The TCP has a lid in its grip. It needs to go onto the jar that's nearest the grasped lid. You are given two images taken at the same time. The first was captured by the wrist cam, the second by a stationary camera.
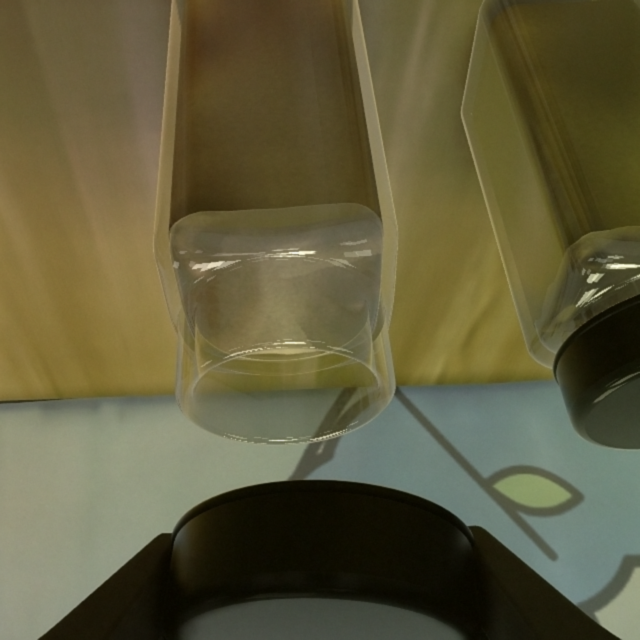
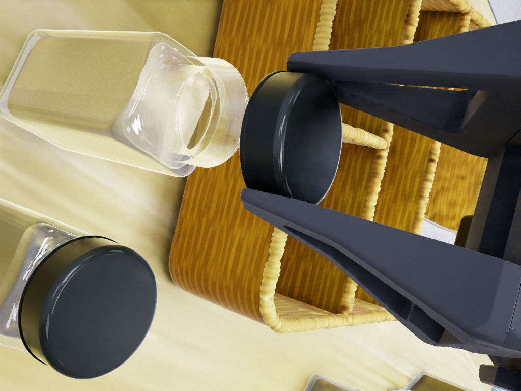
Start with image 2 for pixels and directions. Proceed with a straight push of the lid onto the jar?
Not yet. Swing the lid's back end 3° toward the bottom of the picture and 8° to the near side, pivoting on its leading end. Move the lid 5.1 mm toward the top of the picture and 2.6 mm to the near side. Then guide it straight on.
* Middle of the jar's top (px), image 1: (287, 402)
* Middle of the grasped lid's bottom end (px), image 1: (323, 550)
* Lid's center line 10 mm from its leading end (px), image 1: (321, 621)
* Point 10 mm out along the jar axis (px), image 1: (291, 456)
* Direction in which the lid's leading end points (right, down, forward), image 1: [0.03, -0.76, 0.65]
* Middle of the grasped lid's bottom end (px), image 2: (277, 140)
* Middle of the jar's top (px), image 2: (214, 114)
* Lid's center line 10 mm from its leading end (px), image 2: (304, 142)
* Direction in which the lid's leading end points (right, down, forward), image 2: [-0.84, -0.13, 0.52]
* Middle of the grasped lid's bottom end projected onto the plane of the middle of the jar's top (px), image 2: (217, 130)
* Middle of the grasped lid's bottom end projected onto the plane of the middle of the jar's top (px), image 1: (310, 388)
